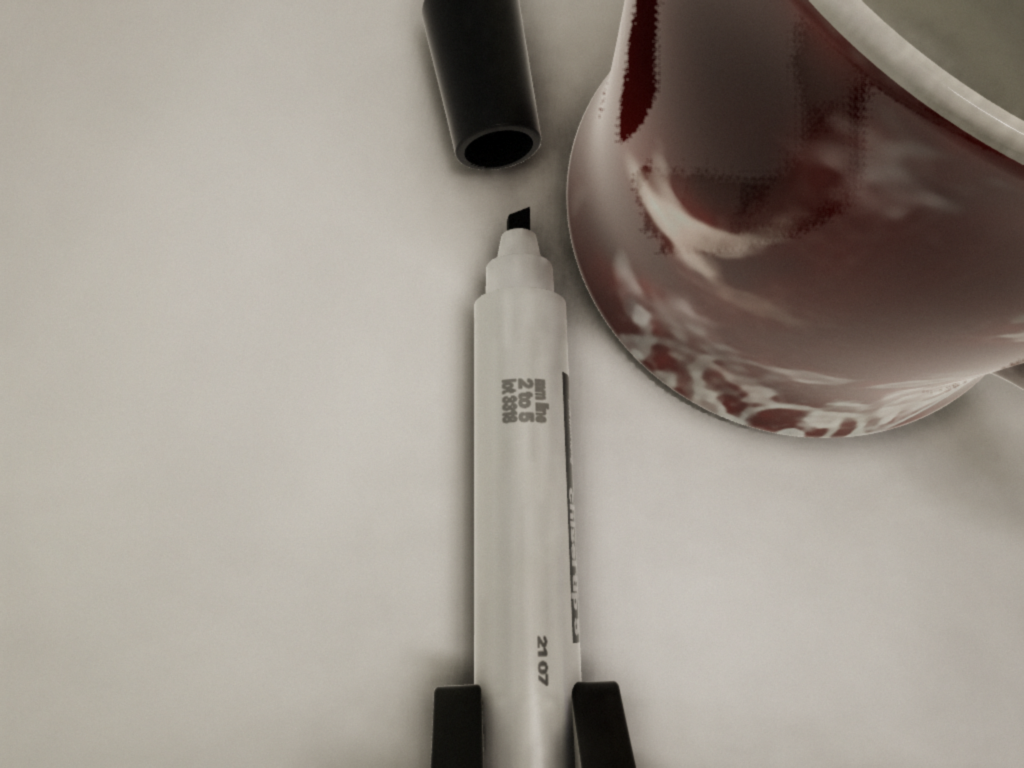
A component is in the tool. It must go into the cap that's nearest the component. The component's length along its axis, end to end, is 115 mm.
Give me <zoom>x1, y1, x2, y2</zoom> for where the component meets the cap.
<zoom>340, 90, 670, 420</zoom>
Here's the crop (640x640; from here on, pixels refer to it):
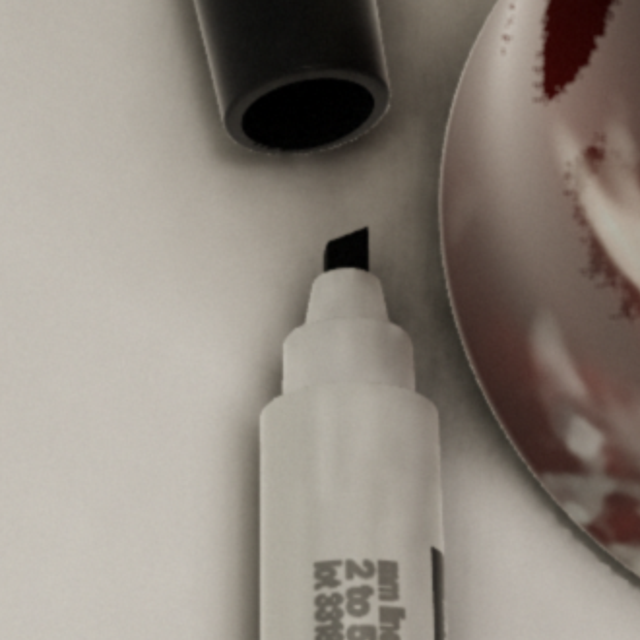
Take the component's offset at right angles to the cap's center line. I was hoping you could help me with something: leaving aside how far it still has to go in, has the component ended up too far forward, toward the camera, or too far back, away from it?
back
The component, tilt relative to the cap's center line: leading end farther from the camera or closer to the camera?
farther
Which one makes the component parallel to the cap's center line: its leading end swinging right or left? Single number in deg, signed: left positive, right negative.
+8
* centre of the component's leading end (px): (350, 232)
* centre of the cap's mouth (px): (307, 113)
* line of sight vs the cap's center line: 61°
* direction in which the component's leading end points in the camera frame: [-0.02, -0.96, 0.29]
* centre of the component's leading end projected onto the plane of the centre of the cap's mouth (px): (328, 117)
